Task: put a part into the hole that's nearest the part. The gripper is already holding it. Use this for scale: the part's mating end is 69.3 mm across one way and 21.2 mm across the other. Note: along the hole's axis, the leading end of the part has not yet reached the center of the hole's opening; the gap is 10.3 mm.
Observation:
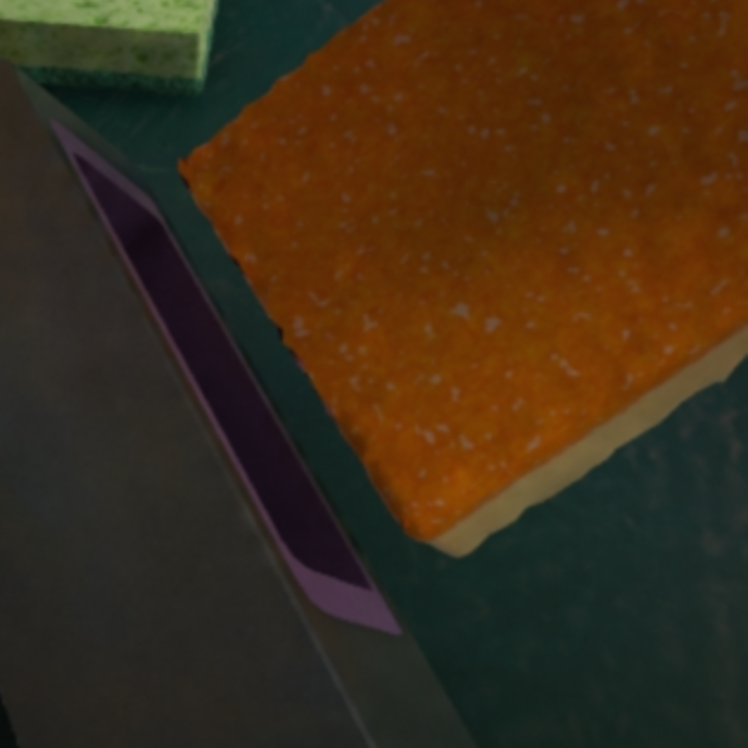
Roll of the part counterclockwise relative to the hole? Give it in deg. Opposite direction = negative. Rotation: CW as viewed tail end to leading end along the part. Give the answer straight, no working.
2
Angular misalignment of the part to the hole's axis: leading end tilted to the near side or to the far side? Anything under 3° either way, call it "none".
none
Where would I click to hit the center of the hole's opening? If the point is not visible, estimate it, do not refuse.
[214, 359]
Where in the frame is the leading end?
[303, 356]
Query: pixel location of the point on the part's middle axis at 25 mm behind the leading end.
[446, 250]
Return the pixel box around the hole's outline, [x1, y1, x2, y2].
[68, 147, 377, 597]
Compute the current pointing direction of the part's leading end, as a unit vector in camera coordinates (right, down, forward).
[-0.77, 0.60, 0.23]
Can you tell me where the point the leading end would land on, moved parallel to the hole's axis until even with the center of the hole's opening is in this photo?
[246, 397]
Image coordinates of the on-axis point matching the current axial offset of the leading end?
[270, 317]
